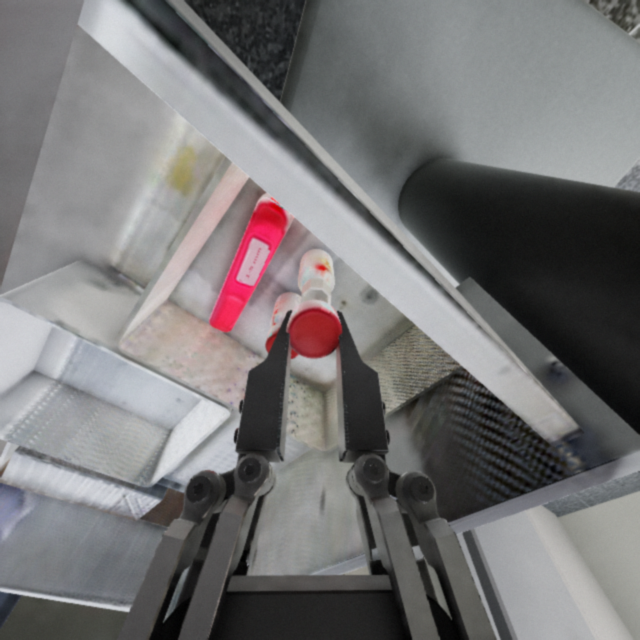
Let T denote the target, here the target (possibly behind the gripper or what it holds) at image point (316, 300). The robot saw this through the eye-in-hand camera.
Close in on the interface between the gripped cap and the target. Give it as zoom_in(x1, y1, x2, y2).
zoom_in(260, 250, 380, 370)
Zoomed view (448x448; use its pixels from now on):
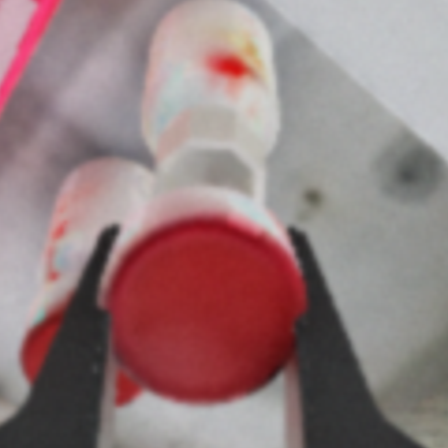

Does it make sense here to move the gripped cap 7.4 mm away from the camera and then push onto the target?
No. Tilt the gripped cap's tail end 16° away from the camera, pivoting on its leading end. Then make that move, and guide it straight on.

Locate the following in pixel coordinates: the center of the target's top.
(210, 189)

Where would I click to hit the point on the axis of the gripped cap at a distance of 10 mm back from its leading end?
(202, 305)

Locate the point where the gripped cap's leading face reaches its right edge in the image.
(298, 279)

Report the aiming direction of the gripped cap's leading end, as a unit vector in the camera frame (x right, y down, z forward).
[-0.02, -0.30, 0.95]

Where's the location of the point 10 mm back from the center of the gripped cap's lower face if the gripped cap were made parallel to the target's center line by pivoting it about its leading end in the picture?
(201, 328)

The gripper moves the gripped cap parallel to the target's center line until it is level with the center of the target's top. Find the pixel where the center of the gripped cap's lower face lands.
(206, 145)
